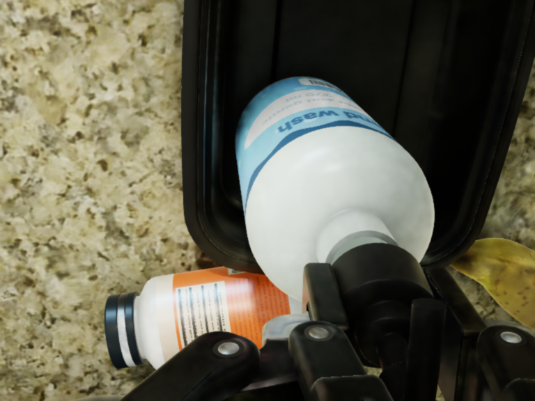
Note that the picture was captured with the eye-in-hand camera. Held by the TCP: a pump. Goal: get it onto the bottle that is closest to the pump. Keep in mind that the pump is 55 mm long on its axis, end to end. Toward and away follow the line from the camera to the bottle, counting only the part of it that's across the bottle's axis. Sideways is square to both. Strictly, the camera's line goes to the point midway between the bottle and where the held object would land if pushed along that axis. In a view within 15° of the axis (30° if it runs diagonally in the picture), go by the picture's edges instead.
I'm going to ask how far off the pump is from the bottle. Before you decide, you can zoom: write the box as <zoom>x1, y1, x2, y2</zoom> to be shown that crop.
<zoom>220, 121, 500, 401</zoom>
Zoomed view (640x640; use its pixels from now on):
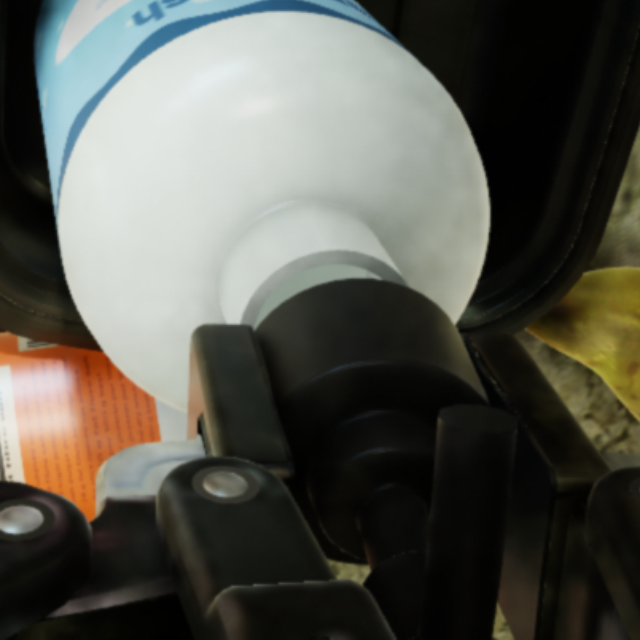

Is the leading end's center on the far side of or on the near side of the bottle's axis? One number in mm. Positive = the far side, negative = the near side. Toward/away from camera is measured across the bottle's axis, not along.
0

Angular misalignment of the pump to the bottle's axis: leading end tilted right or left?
Right

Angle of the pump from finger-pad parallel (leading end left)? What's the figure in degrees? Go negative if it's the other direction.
0

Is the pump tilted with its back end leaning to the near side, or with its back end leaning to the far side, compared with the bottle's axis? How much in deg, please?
Far side, 2 degrees

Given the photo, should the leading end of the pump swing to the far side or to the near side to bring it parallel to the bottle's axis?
Far side

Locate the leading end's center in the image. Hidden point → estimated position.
[351, 374]

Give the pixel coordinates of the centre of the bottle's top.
[329, 334]

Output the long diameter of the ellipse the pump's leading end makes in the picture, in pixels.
229 px

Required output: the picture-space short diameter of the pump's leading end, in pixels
189 px

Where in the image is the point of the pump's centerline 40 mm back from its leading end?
[418, 604]

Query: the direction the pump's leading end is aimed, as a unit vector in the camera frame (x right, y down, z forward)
[0.00, -0.42, 0.91]

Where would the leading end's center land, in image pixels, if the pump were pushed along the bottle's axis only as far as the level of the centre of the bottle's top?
[329, 332]

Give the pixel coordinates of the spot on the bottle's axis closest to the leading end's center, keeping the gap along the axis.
[352, 377]
